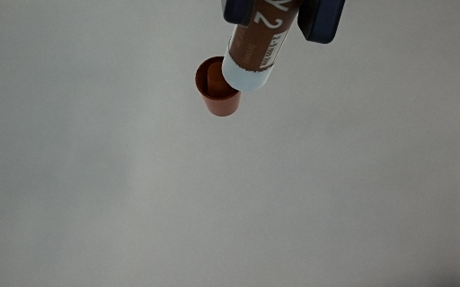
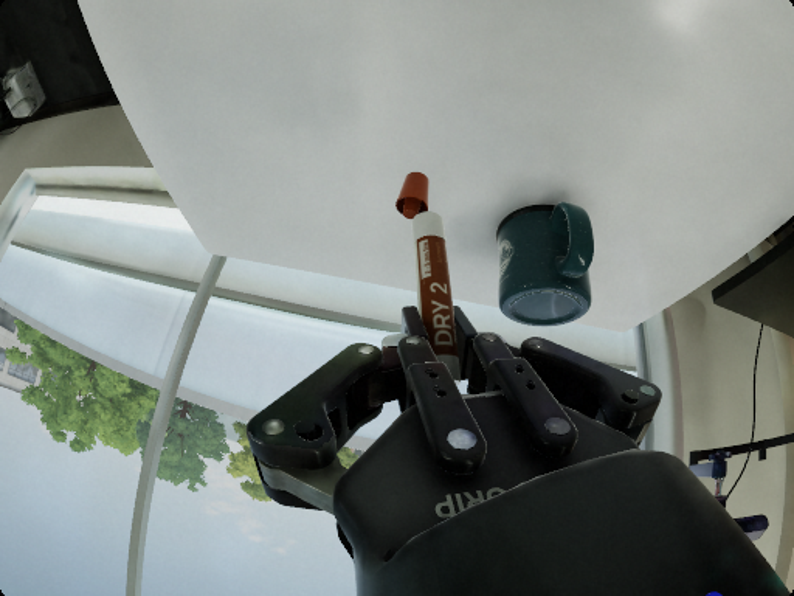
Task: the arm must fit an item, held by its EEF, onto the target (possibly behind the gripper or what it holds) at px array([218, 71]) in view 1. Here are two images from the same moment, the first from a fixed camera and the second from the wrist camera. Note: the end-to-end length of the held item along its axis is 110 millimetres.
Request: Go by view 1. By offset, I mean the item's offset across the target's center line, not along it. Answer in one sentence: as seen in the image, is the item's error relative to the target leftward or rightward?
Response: Its error is rightward.
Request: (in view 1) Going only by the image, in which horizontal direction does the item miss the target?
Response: Rightward
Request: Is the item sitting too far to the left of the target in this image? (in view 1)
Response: No
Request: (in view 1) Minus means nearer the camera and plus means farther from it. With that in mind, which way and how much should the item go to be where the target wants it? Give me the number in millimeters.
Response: +2.0 mm
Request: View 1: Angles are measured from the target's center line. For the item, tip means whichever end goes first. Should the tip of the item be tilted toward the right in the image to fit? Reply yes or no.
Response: yes
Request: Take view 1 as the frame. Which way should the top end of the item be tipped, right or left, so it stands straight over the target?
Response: It should be tipped left.
